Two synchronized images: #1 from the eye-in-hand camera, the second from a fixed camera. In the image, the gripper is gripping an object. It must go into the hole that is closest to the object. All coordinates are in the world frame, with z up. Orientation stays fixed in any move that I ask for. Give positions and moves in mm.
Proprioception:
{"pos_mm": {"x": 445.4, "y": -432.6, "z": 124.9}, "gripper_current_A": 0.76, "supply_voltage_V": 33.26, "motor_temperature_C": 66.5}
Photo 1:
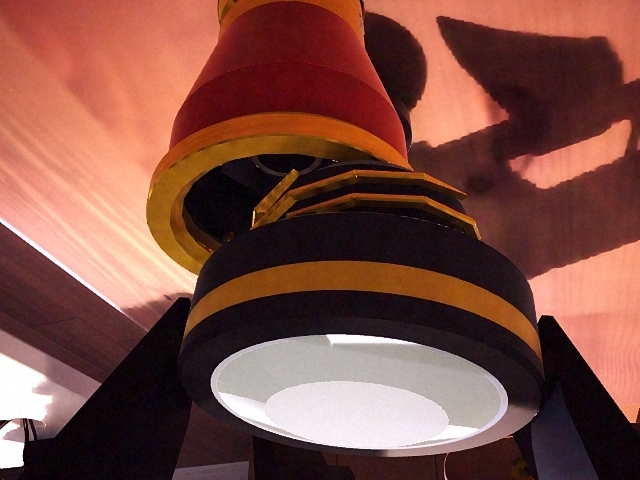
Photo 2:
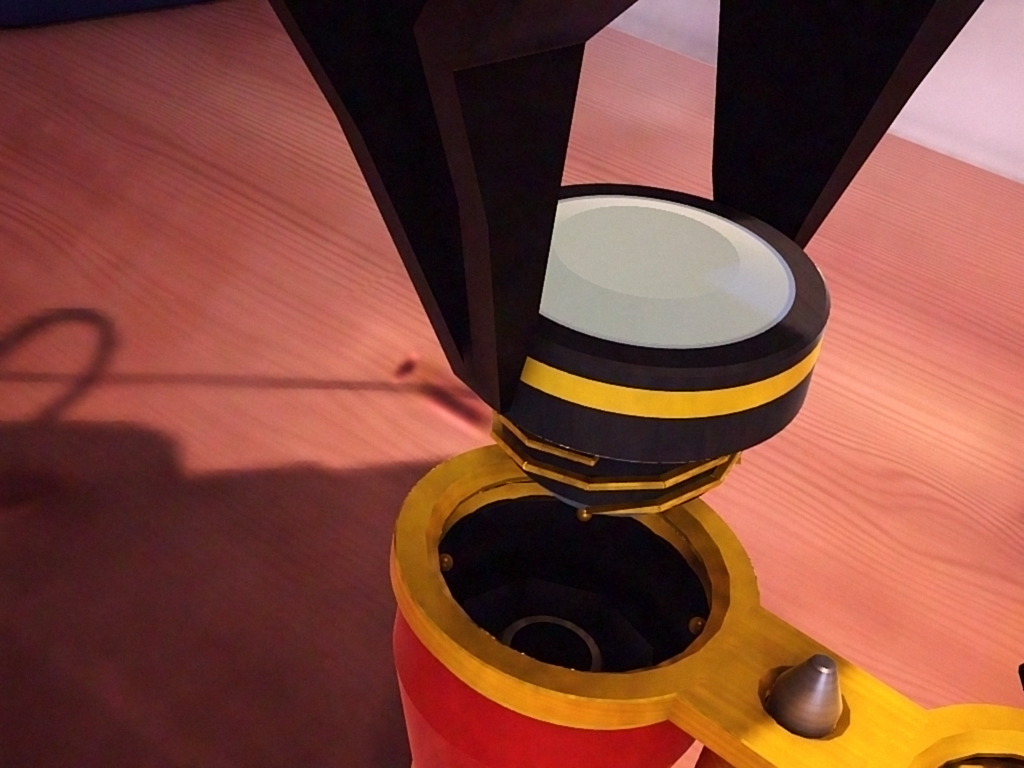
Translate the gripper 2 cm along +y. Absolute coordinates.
{"x": 445.4, "y": -412.6, "z": 124.9}
